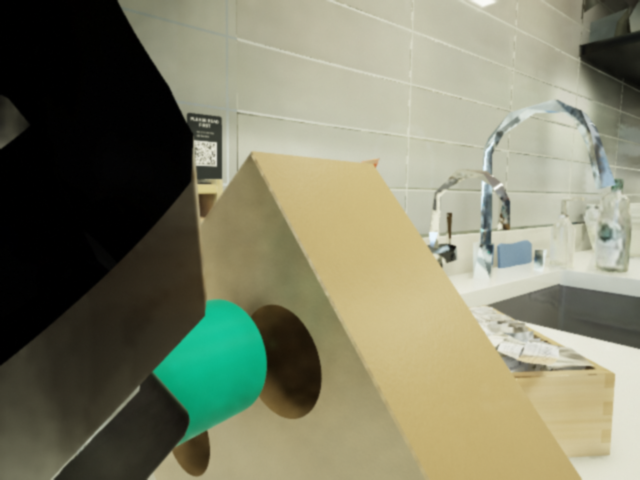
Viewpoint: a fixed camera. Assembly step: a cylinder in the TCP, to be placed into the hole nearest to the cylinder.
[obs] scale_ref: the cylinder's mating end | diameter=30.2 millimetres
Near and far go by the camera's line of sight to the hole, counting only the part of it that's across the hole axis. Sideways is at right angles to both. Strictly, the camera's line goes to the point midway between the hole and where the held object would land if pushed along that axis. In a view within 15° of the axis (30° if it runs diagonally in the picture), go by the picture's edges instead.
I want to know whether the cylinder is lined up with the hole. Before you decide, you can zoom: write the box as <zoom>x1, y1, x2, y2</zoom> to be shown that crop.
<zoom>130, 240, 370, 480</zoom>
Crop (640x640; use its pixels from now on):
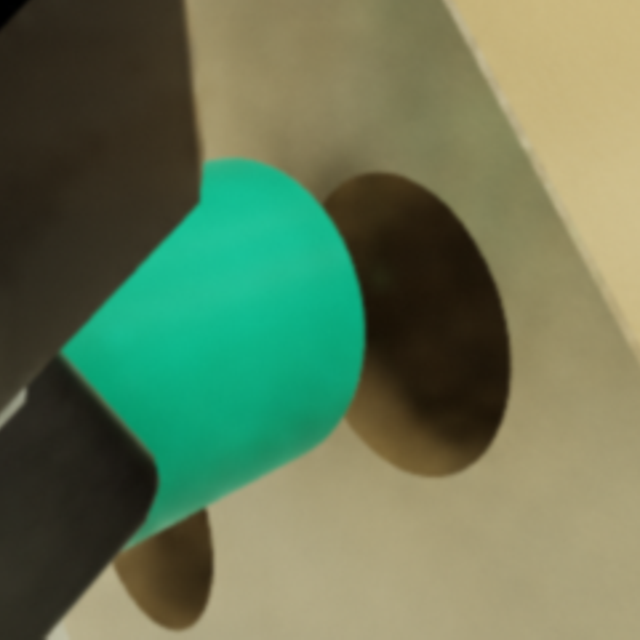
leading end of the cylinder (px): (247, 307)
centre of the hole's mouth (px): (396, 323)
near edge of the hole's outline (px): (498, 290)
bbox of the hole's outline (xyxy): [301, 172, 510, 476]
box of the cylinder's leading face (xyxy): [142, 157, 368, 460]
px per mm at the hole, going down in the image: 9.9
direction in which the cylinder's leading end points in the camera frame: [0.52, -0.03, 0.85]
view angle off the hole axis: 51°
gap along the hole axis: 13.6 mm
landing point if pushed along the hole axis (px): (354, 272)

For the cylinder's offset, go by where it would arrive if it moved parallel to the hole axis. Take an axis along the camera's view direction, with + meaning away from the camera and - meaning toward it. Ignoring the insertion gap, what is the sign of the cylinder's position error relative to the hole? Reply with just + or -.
+

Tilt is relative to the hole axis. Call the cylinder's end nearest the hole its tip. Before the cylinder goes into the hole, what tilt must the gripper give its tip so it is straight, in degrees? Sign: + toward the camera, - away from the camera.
+11°
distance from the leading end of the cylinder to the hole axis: 7.7 mm
